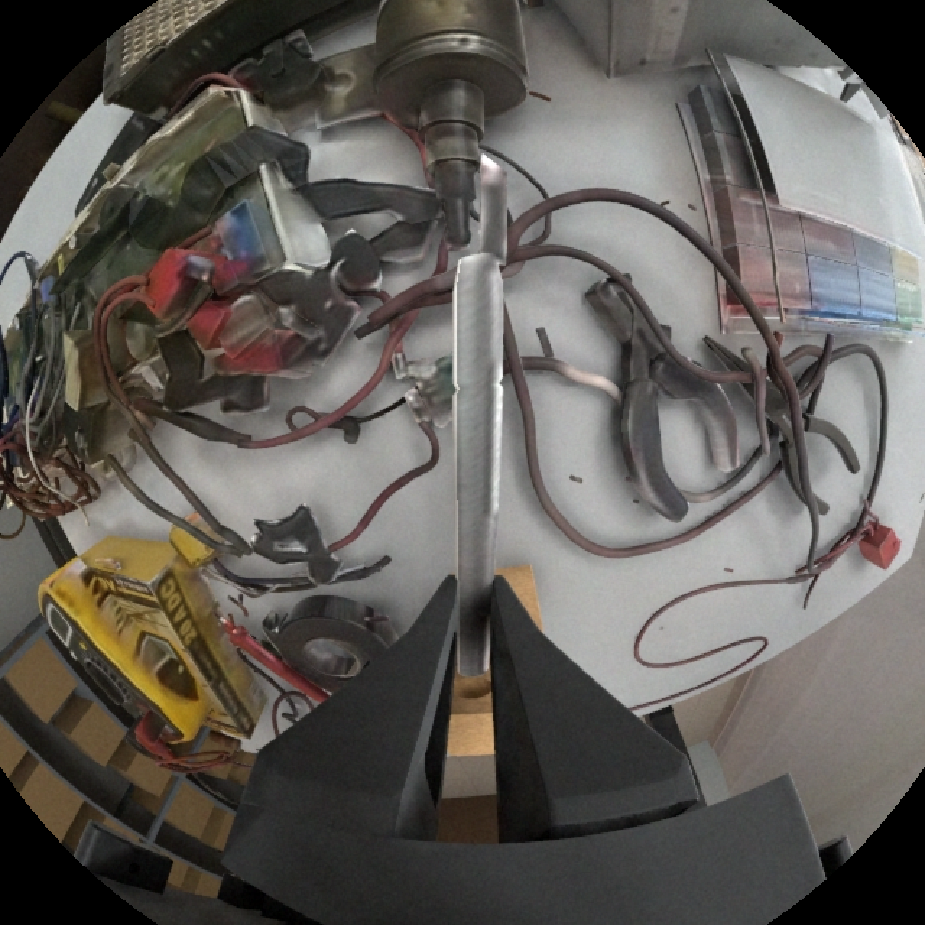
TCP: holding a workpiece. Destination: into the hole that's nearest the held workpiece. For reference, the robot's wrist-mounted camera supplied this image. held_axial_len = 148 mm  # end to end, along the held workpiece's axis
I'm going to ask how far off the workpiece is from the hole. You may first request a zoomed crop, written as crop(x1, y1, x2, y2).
crop(390, 580, 540, 730)
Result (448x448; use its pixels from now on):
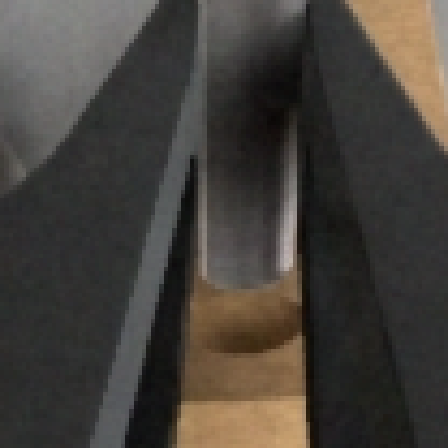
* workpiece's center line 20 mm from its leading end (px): (245,179)

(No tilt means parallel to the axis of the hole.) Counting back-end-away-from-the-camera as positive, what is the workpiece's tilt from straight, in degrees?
-6.7 degrees

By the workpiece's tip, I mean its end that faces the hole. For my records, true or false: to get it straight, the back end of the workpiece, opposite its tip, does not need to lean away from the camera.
False
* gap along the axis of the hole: 0.007 m

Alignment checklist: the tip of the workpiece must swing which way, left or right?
right

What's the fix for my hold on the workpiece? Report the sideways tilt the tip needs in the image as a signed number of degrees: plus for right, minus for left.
7.4°
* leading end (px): (243,278)
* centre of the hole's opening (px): (244,322)

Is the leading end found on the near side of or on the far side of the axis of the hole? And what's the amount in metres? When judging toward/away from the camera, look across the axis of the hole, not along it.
0.002 m to the far side

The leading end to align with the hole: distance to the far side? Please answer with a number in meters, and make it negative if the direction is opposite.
-0.002
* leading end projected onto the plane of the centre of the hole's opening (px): (250,309)
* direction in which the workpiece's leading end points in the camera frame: [0.00, 0.90, 0.43]

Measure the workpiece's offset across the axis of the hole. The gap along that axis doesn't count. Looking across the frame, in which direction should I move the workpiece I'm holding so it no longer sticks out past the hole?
To the left.

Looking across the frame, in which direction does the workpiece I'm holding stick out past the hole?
To the right.
